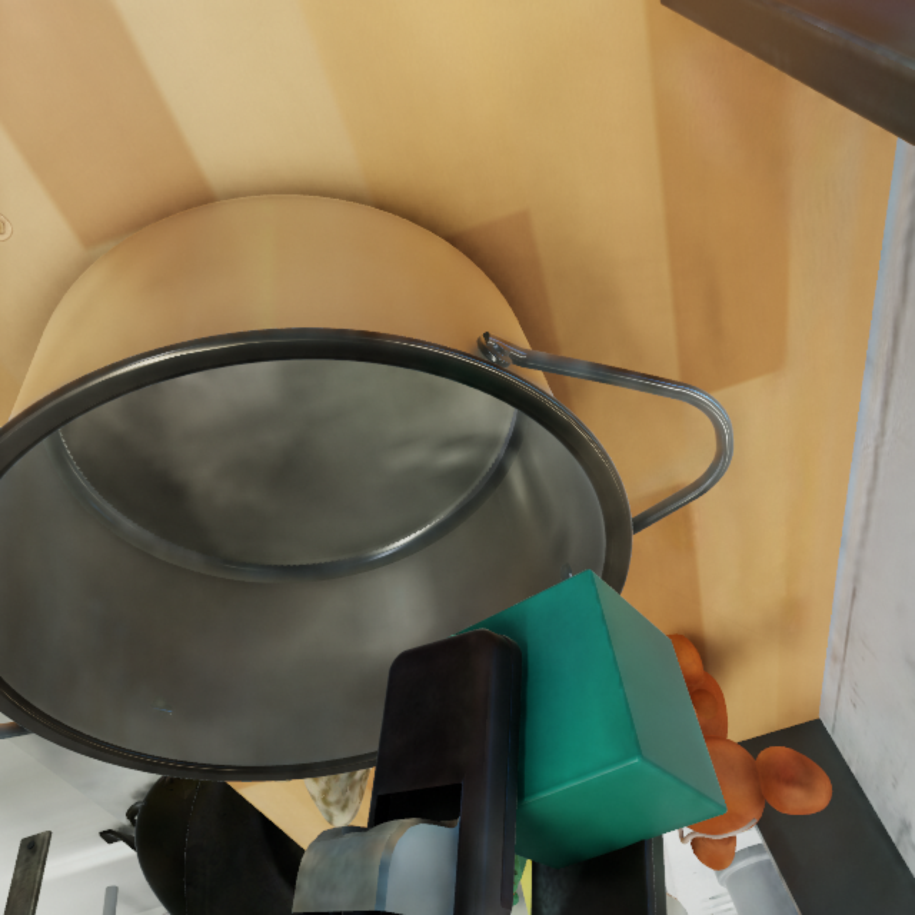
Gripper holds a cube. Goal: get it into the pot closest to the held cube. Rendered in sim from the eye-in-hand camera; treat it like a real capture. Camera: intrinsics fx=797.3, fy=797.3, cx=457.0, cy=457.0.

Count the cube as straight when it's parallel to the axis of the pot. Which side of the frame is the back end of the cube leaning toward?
Left
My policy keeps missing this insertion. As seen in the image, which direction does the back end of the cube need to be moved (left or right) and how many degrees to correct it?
Right, 4 degrees
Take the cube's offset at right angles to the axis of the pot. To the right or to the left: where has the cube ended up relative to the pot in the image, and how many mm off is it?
To the right, 41.7 mm
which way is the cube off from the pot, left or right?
right
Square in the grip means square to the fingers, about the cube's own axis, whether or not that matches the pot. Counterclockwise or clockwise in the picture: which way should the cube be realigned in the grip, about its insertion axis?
counterclockwise
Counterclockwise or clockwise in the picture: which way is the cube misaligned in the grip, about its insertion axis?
clockwise
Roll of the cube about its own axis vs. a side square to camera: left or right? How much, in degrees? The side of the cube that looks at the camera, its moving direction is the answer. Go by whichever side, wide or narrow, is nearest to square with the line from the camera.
left, 25°
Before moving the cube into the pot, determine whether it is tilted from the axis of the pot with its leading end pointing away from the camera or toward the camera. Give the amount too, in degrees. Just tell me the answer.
toward, 4°
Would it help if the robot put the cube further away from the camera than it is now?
Yes
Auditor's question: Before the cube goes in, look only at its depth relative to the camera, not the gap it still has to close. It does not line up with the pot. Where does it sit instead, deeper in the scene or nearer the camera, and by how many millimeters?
Nearer the camera, 12.3 mm
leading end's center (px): (553, 641)
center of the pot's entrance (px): (310, 617)
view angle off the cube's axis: 61°
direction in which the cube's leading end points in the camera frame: [-0.11, -0.72, 0.69]
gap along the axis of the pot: 23.8 mm
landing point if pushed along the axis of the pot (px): (519, 535)
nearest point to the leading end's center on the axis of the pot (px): (317, 729)
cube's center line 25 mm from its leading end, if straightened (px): (601, 786)
